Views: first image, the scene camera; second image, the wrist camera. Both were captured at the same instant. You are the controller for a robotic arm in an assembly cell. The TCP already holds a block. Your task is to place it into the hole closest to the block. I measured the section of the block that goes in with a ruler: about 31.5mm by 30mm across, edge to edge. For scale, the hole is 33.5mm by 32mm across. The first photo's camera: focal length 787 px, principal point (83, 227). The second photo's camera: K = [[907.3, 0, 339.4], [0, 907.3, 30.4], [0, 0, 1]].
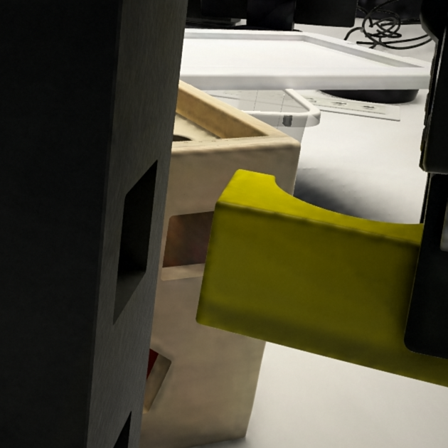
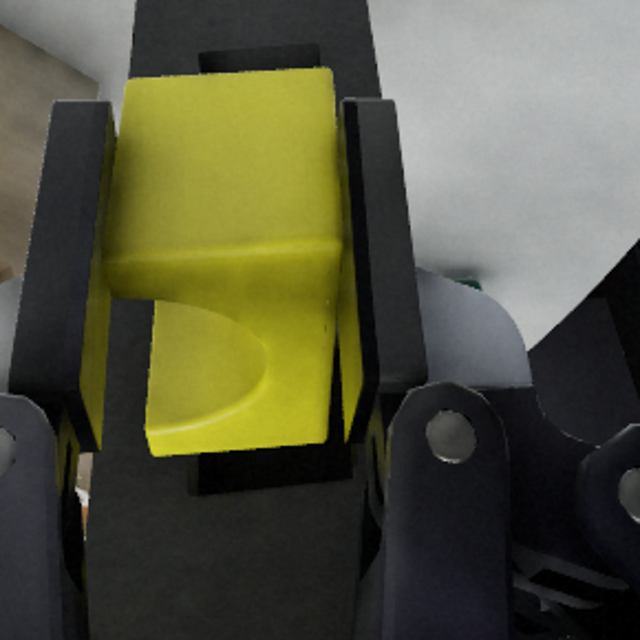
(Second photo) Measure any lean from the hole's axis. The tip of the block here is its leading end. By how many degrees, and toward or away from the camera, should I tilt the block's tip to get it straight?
2 degrees, away from the camera.
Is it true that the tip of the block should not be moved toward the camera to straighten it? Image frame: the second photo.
Yes
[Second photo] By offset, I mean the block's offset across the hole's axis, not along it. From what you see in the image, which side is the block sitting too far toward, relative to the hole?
The left
